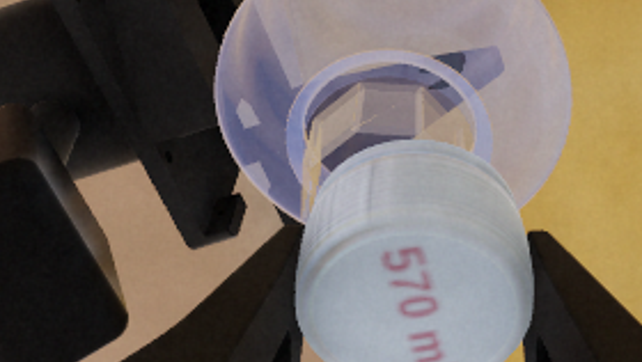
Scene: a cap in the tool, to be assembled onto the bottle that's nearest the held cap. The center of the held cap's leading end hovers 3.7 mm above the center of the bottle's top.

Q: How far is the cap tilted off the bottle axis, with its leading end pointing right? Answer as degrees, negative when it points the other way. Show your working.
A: Leading end at (415, 223)
10 mm back along its center line: (414, 269)
If it were straight, that would be at (414, 265)
The difference has a component of 0.5 px right
At about 6.96 px/mm, that's 0.5 / 6.96 = 0.1 mm
Its tail end leans asin(0.1 / 10) = 1° that way, so its leading end points left
So: -1
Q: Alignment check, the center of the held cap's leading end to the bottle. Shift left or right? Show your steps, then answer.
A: Leading end at (415, 223), bottle at (383, 198)
Gap along the axis ≈ 3.7 mm
Pushed straight on, it lands at (415, 209)
Its miss has a component of 32.3 px right
Scale that way ≈ 6.29 px/mm
Offset = 32.3 / 6.29 = 5.1 mm
So: left
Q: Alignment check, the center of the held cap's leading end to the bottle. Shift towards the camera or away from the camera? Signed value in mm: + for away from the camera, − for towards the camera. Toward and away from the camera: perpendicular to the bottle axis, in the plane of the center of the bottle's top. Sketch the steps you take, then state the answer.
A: Leading end at (415, 223), bottle at (383, 198)
Gap along the axis ≈ 3.7 mm
Pushed straight on, it lands at (415, 209)
Its miss has a component of 9.9 px away from the camera
Scale that way ≈ 5.29 px/mm
Offset = 9.9 / 5.29 = 1.9 mm
So: -1.9
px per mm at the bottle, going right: 6.3
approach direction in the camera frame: [0.00, -0.39, 0.92]
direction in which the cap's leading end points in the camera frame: [-0.01, -0.45, 0.90]
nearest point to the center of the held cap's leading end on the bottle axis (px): (382, 212)
